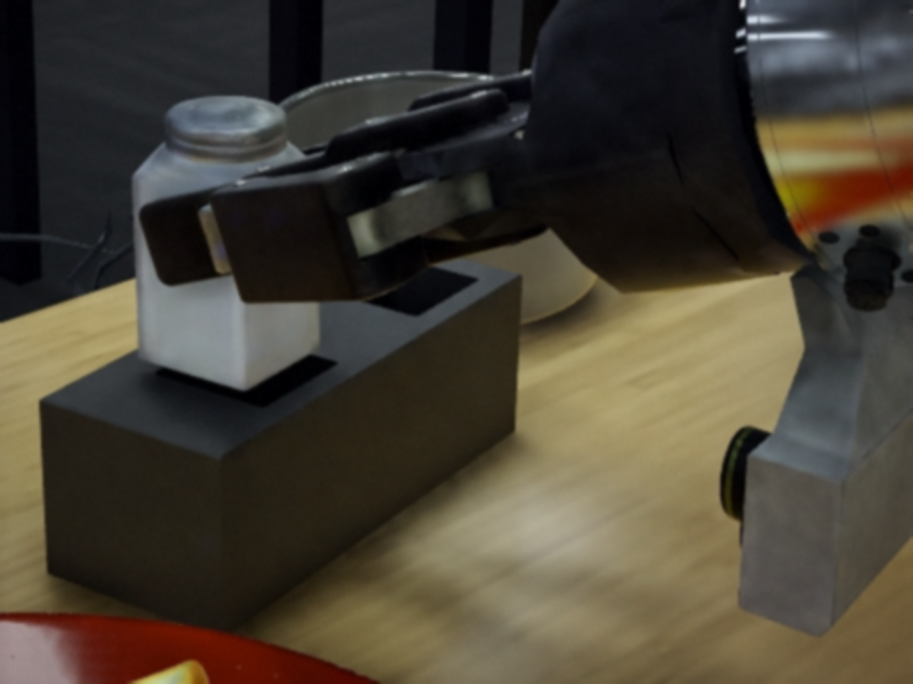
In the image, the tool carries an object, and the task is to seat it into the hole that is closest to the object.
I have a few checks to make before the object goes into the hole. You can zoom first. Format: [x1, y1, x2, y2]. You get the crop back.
[70, 40, 530, 500]
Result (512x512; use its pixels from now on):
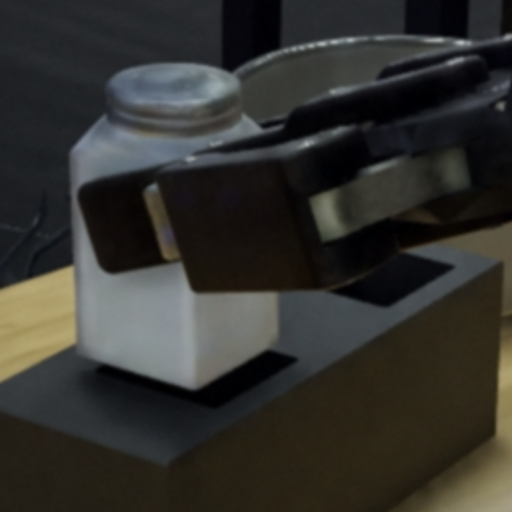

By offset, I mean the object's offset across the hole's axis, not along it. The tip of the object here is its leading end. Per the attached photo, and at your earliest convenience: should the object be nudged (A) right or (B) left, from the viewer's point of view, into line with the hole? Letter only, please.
A

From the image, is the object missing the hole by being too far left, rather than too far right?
Yes

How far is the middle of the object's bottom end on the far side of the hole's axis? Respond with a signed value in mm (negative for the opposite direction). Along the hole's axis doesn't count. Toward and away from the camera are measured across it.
-1

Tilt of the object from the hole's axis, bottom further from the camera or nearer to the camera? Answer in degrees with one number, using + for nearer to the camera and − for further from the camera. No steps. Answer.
0

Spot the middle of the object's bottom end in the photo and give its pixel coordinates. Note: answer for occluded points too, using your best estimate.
(178, 349)

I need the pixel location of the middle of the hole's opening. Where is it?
(197, 364)

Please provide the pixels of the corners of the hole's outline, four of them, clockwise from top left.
(92, 370), (180, 323), (301, 359), (215, 409)

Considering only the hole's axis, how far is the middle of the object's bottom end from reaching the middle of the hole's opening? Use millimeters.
5 mm

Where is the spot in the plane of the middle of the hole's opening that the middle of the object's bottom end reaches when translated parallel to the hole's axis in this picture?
(178, 366)
